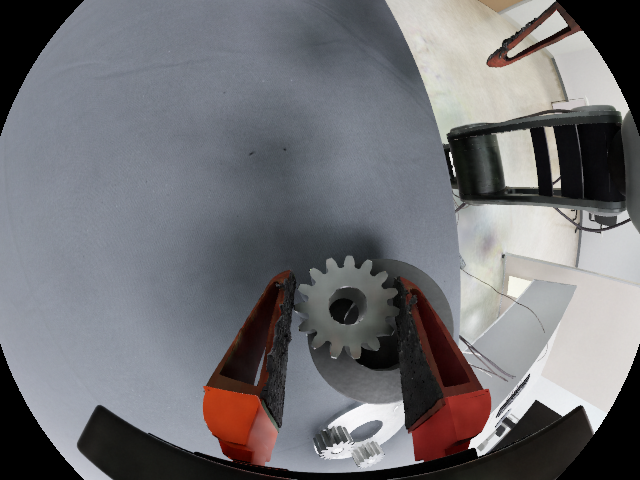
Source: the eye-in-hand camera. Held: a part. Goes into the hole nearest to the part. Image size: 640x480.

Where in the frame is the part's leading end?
[343, 313]
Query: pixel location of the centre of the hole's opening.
[385, 329]
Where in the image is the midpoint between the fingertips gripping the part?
[346, 286]
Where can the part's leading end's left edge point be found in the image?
[300, 313]
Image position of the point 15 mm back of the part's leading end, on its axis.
[346, 309]
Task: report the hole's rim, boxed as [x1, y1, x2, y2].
[342, 288, 424, 370]
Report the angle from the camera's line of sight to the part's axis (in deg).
8
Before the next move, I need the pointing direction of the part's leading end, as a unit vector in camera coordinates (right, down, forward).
[0.03, 0.42, 0.91]
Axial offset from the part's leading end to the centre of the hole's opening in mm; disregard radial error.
Unclear from nearly end-on: about 0 to 12 mm. A side view would help.
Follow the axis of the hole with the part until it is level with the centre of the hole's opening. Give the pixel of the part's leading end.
[343, 314]
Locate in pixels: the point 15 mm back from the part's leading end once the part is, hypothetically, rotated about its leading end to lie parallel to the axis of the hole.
[344, 307]
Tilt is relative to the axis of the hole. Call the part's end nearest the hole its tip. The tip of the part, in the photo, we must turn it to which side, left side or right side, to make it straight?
right
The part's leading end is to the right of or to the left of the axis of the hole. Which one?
left
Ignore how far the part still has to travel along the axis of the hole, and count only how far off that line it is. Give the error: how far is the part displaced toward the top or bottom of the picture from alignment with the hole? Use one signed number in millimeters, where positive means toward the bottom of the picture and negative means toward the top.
-8.9 mm
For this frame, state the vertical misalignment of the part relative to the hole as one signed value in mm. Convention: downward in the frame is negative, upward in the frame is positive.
+8.9 mm
